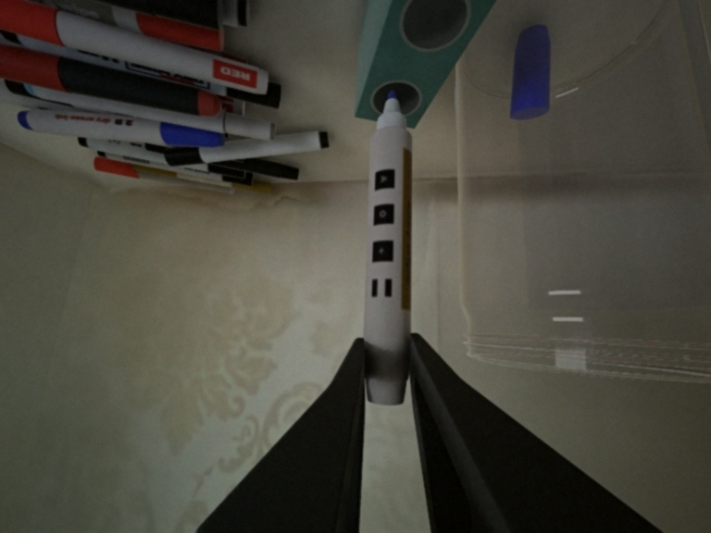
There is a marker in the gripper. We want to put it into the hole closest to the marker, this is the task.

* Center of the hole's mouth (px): (396, 100)
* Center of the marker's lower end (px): (392, 91)
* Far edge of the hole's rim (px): (395, 116)
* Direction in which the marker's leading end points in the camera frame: [0.04, -0.98, 0.21]
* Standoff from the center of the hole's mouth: 5.6 mm
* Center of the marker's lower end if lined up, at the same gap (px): (395, 110)
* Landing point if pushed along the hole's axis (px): (392, 80)
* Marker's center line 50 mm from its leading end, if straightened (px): (388, 198)
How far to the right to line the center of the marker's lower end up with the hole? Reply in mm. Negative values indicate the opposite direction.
1.7
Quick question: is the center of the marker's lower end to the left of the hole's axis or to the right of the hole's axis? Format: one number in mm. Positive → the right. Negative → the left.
-1.7
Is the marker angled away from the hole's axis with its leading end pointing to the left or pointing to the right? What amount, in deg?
Left, 0.5°
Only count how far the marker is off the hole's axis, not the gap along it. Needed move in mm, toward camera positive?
-12.1 mm
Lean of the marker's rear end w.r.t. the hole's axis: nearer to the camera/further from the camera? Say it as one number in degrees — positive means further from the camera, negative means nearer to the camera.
0.0
